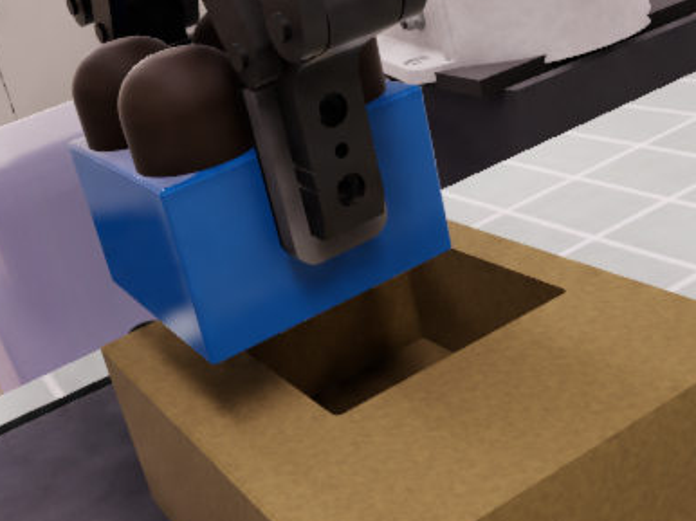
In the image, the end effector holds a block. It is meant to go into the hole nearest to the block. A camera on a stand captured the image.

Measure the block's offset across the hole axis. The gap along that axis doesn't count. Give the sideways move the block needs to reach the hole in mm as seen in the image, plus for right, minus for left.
+21.3 mm
